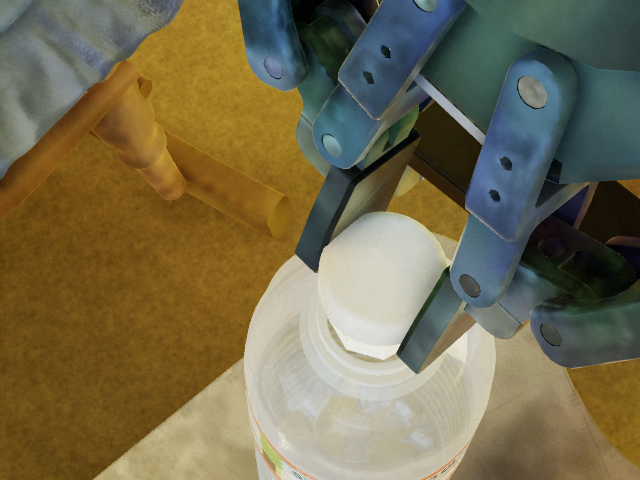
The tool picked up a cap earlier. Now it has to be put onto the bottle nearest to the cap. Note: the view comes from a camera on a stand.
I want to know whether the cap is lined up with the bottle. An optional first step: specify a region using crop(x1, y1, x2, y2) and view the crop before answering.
crop(300, 160, 490, 350)
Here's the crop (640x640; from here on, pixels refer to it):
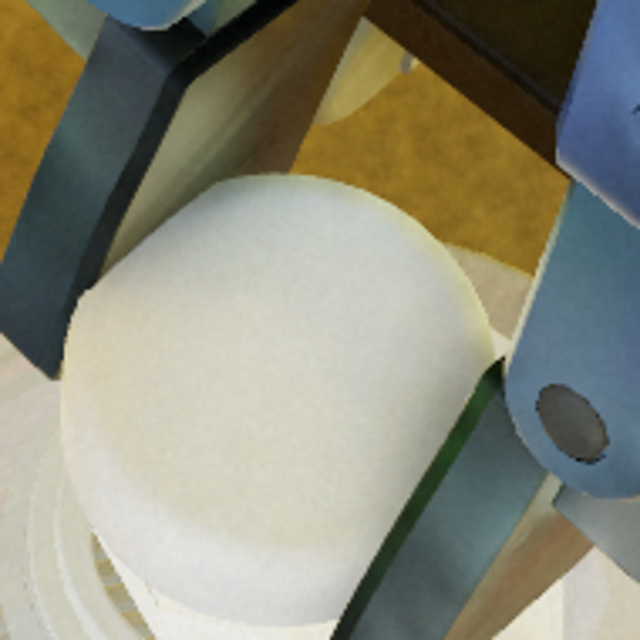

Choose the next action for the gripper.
It's lined up and straight, so guide it straight on.

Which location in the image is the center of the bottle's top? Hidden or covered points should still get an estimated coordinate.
(265, 480)

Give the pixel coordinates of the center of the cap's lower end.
(276, 420)

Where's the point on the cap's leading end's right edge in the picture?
(491, 455)

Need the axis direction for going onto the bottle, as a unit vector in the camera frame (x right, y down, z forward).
[-0.02, 0.33, 0.94]

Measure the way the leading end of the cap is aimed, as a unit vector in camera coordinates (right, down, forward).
[0.01, 0.33, 0.94]

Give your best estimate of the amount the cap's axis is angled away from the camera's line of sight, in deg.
18

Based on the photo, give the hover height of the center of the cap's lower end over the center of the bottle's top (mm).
13.0

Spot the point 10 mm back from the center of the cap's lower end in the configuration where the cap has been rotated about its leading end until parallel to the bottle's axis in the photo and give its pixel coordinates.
(285, 373)

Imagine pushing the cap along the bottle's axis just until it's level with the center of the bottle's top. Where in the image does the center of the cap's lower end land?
(266, 479)
